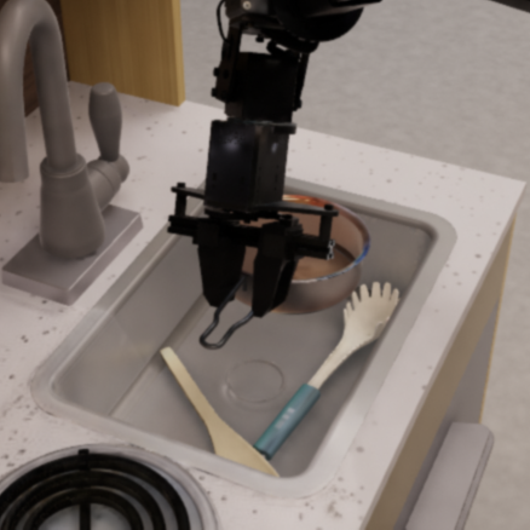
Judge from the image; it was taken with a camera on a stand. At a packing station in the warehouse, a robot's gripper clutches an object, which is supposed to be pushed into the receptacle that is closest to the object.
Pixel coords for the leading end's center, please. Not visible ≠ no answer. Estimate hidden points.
(289, 274)
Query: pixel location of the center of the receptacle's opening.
(257, 301)
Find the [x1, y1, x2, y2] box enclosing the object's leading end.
[219, 237, 358, 316]
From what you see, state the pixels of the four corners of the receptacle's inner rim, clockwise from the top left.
(227, 171), (442, 226), (300, 486), (40, 390)
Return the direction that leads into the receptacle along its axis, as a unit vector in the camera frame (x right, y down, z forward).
[0.03, 0.80, 0.60]
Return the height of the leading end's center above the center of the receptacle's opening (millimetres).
12.9 mm
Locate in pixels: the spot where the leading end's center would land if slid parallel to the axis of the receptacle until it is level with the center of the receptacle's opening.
(288, 290)
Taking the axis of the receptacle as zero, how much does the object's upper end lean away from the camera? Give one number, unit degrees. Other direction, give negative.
5
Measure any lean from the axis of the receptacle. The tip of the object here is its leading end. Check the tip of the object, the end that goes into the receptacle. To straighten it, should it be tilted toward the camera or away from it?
Away from it
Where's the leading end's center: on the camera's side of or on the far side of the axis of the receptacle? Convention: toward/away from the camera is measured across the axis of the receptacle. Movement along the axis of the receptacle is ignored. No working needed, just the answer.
far side
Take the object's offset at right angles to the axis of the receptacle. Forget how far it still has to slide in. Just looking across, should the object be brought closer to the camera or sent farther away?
closer
